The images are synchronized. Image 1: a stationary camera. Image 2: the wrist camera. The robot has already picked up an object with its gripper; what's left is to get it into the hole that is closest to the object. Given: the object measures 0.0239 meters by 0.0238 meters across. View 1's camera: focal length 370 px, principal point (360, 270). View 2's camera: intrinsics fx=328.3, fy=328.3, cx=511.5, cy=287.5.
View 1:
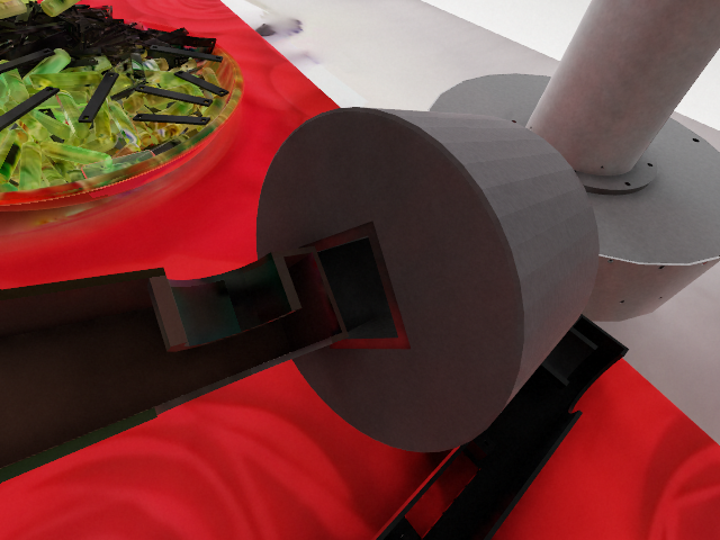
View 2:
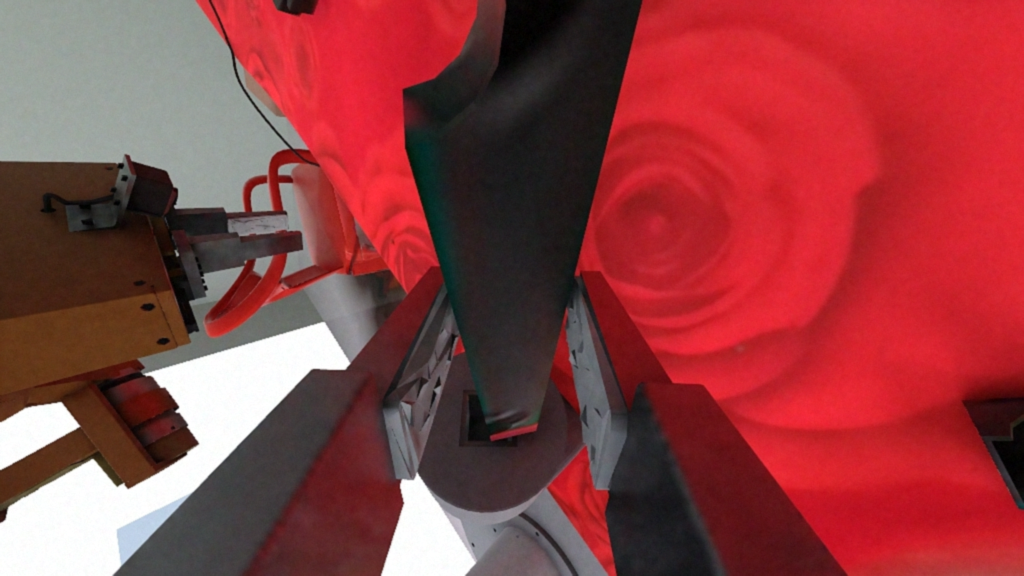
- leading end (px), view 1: (304, 304)
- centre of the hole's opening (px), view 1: (348, 292)
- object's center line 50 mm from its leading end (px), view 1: (73, 371)
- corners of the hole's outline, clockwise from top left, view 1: (306, 255), (367, 235), (398, 337), (333, 339)
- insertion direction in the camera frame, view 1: [0.69, -0.26, 0.68]
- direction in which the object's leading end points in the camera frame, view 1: [0.66, -0.15, 0.74]
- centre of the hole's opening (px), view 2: (489, 416)
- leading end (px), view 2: (509, 412)
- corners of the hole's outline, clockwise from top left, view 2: (467, 394), (511, 395), (512, 440), (464, 440)
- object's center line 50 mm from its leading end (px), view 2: (507, 380)
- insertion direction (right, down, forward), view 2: [-0.07, 0.65, 0.76]
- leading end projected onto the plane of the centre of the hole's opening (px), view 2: (508, 417)
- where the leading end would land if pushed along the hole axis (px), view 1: (324, 296)

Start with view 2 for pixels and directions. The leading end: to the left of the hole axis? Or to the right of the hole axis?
right

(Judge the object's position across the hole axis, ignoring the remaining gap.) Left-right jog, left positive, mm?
10.6 mm

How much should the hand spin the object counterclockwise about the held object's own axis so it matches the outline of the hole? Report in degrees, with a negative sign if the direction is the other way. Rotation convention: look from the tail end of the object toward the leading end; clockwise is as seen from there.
-11

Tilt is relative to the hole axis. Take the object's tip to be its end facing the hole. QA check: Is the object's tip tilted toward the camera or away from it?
The tip is tilted 6° away from the camera.

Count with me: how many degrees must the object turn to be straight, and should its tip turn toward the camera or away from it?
6 degrees, toward the camera.

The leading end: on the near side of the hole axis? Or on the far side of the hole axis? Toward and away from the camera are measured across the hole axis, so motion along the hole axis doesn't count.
far side

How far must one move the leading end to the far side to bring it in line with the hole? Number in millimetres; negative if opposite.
-1.1

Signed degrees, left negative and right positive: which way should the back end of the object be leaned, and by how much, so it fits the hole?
+4°

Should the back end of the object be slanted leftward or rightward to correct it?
It should be slanted rightward.

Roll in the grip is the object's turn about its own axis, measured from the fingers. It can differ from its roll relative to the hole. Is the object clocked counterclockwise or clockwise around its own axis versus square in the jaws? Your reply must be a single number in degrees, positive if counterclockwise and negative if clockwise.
15
